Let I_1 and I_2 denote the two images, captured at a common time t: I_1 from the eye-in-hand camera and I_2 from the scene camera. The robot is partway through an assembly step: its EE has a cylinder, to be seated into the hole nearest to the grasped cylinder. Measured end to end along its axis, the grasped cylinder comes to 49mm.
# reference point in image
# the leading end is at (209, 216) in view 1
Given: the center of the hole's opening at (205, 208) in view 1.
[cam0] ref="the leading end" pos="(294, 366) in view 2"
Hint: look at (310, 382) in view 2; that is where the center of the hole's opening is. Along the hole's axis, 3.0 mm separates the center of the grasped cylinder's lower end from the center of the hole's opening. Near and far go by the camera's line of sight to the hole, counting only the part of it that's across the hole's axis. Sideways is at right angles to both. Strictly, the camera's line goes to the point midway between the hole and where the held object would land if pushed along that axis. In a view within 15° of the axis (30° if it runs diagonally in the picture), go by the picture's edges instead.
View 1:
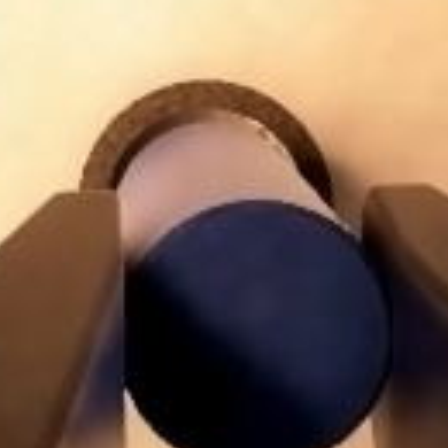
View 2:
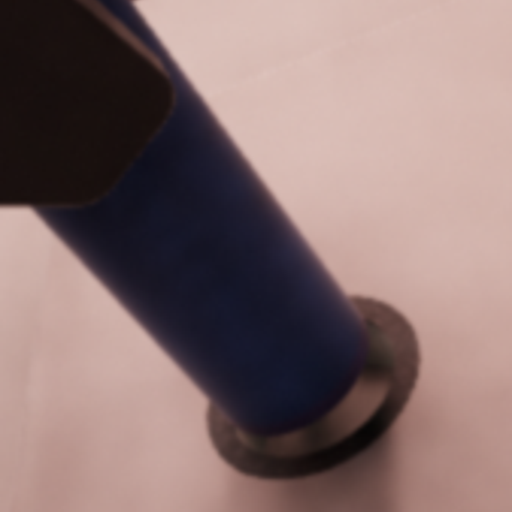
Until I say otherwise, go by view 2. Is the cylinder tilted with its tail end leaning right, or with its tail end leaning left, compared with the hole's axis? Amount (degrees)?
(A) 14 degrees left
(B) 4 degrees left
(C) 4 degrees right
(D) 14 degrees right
B
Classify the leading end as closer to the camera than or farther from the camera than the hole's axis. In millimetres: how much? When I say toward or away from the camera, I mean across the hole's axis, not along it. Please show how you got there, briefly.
Leading end at (294, 366), hole at (310, 382)
Gap along the axis ≈ 3.0 mm
Pushed straight in, it lands at (307, 386)
Its miss has a component of 0.9 px closer to the camera
Scale that way ≈ 7.22 px/mm
Offset = 0.9 / 7.22 = 0.1 mm
Answer: Closer, 0.1 mm
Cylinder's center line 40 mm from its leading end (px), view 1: (247, 308)
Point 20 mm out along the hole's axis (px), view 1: (215, 225)
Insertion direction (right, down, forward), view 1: [0.08, -0.11, 0.99]
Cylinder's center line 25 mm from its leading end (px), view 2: (151, 193)
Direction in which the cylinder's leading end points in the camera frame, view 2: [0.45, 0.60, 0.66]
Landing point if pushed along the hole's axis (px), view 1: (207, 213)
